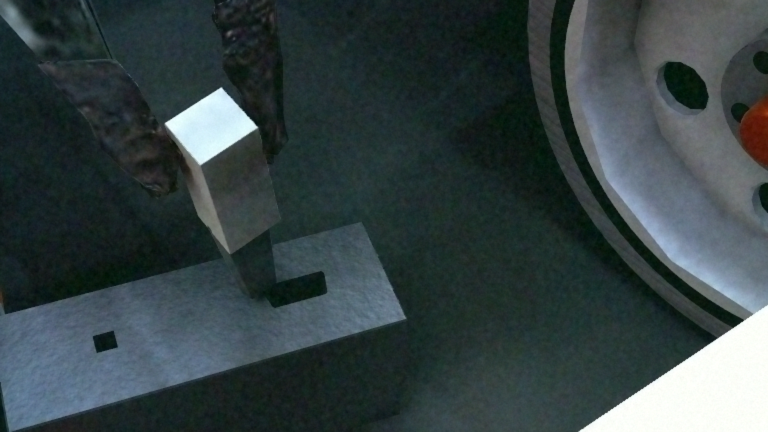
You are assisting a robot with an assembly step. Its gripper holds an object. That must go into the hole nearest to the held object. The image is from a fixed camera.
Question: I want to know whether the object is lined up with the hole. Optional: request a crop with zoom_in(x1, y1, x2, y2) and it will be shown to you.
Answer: zoom_in(160, 130, 370, 340)
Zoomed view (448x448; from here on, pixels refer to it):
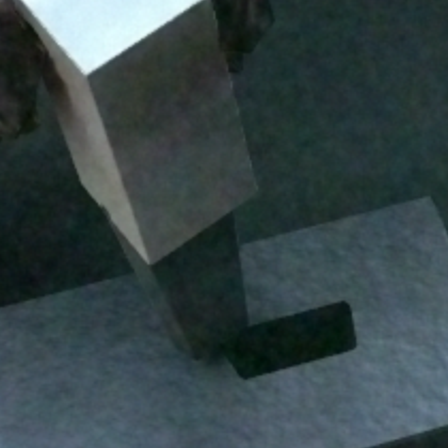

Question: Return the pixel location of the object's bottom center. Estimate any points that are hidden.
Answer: [214, 334]

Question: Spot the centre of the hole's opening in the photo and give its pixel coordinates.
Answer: [290, 340]

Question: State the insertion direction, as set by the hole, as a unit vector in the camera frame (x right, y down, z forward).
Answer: [-0.04, 0.64, 0.77]

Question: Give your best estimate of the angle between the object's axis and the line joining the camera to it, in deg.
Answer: 28

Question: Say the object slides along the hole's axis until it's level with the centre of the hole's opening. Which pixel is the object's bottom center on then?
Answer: [215, 346]

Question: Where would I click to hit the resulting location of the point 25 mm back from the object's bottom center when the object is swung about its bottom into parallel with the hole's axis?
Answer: [202, 186]

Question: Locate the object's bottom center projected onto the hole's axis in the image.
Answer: [290, 329]

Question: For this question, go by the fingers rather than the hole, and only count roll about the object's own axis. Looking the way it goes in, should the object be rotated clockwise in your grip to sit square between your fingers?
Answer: Yes

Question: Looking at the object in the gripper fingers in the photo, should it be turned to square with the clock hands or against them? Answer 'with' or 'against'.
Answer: with

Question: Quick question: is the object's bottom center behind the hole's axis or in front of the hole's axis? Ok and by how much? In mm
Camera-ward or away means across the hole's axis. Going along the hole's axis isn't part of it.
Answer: 0 mm

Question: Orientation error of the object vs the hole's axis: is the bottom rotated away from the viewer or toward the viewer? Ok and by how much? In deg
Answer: 10 degrees away

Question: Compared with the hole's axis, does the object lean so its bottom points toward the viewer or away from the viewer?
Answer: Away

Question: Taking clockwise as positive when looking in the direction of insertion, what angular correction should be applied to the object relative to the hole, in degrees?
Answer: 18°

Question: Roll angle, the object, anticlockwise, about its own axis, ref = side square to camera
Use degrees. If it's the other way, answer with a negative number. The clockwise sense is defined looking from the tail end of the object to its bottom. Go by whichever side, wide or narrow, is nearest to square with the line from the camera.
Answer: 20

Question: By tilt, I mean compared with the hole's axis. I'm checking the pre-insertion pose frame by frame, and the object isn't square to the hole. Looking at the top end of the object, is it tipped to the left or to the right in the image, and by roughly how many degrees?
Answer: To the left, about 5°

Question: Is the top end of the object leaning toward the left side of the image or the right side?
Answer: Left side
